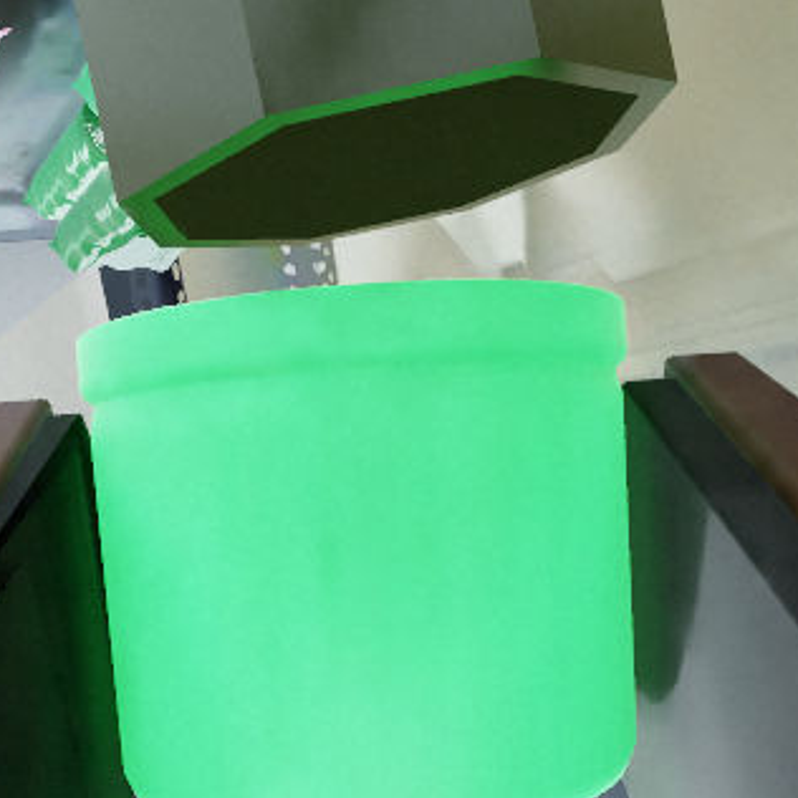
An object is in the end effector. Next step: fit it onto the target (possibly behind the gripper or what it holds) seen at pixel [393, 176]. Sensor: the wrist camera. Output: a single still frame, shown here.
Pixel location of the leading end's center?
(348, 327)

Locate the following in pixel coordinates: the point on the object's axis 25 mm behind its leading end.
(379, 764)

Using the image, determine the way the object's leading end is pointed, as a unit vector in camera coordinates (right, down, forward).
[-0.07, -1.00, -0.02]

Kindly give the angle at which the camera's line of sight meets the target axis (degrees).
77 deg

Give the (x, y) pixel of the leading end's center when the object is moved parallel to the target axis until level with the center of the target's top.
(330, 242)

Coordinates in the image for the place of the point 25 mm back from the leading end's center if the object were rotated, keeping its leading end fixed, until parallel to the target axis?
(437, 754)

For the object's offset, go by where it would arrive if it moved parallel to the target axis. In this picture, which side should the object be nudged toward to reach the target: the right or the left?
It should be nudged toward the right.

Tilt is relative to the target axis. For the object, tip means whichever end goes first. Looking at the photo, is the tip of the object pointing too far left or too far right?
It's pointing too far right.

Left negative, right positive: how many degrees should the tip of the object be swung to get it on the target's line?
-8°

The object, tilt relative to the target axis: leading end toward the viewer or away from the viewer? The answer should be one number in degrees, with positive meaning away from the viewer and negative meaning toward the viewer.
1

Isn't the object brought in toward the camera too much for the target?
No

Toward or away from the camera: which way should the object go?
Toward the camera
